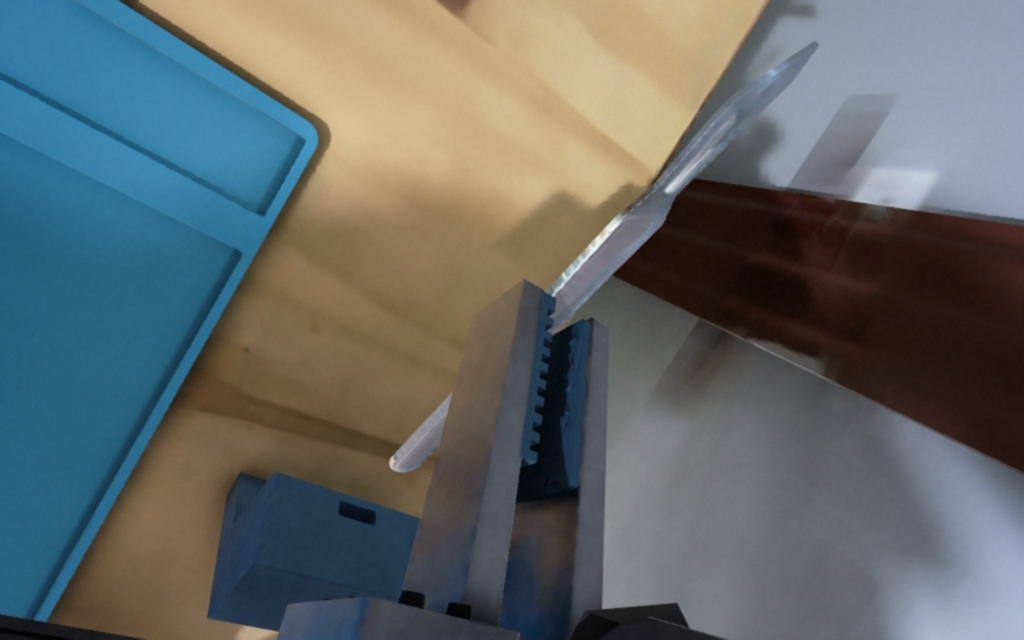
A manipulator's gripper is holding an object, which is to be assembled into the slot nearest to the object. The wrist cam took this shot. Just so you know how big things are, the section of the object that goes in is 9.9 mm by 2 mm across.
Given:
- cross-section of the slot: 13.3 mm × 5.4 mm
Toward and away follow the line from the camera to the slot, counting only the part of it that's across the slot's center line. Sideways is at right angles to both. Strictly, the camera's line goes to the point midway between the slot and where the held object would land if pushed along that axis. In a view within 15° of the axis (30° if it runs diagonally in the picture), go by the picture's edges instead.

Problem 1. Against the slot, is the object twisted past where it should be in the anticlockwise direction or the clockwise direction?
anticlockwise
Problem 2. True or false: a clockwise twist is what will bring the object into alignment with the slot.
True
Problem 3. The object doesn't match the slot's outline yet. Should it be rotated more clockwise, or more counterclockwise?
It should be rotated more clockwise.
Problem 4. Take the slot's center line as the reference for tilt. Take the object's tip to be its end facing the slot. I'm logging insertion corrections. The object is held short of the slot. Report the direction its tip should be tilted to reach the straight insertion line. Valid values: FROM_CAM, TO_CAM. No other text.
TO_CAM
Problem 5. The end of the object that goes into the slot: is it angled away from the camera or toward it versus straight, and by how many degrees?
Away from the camera, 6°
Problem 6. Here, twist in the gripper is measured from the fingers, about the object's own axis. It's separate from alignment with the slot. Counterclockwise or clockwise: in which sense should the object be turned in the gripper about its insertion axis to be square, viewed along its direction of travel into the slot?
Clockwise
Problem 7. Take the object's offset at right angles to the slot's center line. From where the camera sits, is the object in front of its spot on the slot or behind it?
behind
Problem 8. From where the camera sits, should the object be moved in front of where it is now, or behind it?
in front
